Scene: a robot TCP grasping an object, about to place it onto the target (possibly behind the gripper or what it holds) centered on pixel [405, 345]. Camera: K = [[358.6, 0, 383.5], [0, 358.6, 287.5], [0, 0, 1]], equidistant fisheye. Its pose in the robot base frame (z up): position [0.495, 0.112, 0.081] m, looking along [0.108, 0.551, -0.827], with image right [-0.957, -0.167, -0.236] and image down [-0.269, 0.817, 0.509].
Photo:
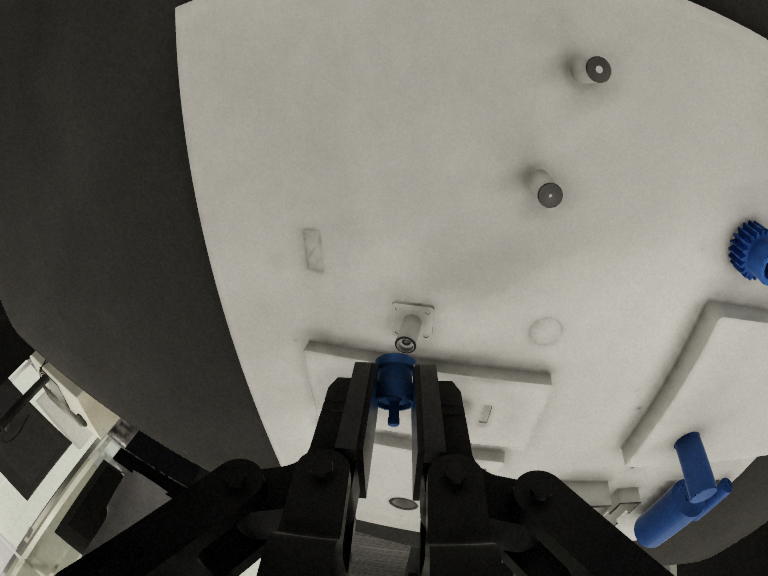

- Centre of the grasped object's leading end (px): [395, 362]
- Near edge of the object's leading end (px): [400, 352]
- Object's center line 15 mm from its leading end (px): [394, 403]
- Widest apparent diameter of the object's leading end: 43 px
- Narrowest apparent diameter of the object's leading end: 20 px
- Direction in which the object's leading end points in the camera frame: [0.05, -0.76, 0.64]
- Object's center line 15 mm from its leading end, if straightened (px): [385, 395]
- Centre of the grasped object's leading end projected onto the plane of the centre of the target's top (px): [405, 330]
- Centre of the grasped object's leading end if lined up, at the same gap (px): [395, 377]

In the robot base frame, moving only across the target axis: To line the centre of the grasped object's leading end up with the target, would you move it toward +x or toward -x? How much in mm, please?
1.3 mm -x

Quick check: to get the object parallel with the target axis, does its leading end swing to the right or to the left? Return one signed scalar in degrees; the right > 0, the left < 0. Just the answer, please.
13

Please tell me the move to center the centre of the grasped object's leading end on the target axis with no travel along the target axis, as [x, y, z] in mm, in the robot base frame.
[-1.3, 7.4, 0.0]

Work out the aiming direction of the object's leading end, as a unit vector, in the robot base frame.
[0.22, -0.28, -0.93]

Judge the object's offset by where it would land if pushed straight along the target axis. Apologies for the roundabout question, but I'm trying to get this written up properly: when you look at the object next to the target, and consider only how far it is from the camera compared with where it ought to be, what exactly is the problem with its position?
It's too close to the camera

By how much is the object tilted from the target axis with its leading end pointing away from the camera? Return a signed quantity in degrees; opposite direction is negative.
-16

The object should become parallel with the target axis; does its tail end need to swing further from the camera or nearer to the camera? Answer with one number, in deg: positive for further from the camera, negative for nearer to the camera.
-16
